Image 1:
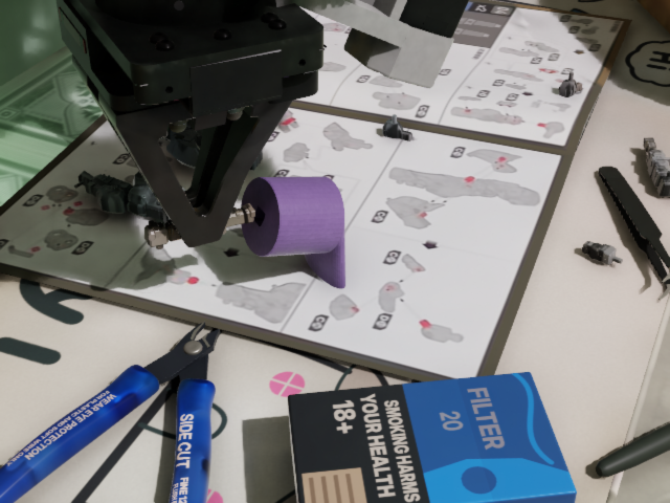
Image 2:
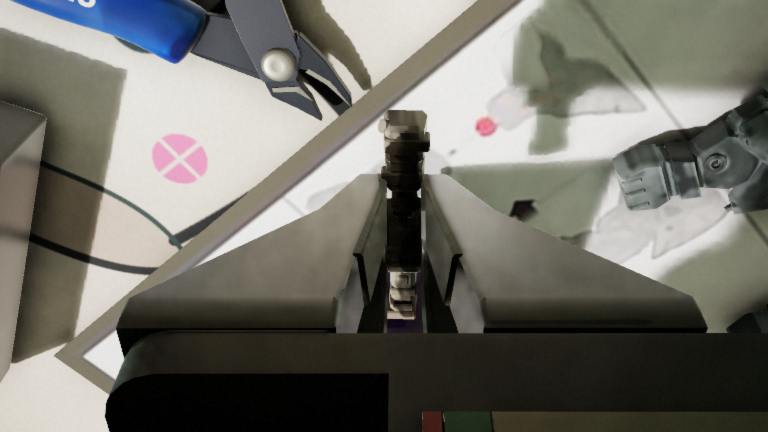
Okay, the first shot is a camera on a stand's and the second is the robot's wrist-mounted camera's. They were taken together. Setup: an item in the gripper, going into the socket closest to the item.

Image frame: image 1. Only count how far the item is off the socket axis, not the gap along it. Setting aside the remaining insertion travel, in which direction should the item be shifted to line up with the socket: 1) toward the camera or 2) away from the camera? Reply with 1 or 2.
1
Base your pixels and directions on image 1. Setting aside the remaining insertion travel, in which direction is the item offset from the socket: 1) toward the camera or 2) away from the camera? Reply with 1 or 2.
2
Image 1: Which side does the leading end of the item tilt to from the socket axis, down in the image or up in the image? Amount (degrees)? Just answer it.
Up, 10°
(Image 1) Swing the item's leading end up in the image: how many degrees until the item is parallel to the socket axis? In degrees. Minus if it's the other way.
-10
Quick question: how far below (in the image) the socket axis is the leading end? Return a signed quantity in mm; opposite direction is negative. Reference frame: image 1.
-1.6
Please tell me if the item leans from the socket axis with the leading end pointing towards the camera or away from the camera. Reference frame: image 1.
Towards
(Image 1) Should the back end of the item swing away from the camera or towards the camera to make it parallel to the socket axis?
Towards
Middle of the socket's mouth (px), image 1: (259, 217)
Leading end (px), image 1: (252, 213)
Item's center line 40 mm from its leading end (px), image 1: (158, 233)
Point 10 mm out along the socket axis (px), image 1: (237, 217)
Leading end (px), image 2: (400, 309)
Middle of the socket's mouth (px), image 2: (389, 313)
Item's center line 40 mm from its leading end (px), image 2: (402, 142)
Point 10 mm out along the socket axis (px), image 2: (386, 285)
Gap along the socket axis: 2.1 mm
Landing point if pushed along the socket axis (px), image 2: (401, 314)
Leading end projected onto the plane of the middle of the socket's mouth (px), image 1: (257, 213)
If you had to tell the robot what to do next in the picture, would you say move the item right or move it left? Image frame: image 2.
I'd say move it left.
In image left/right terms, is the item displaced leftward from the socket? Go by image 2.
No
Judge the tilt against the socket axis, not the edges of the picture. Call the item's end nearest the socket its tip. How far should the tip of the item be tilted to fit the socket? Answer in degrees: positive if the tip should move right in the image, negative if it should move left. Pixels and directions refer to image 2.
+5°
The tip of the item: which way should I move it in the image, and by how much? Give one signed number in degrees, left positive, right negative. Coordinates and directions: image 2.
-5°
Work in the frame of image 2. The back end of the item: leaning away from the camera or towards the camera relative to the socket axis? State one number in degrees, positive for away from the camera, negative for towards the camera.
+13
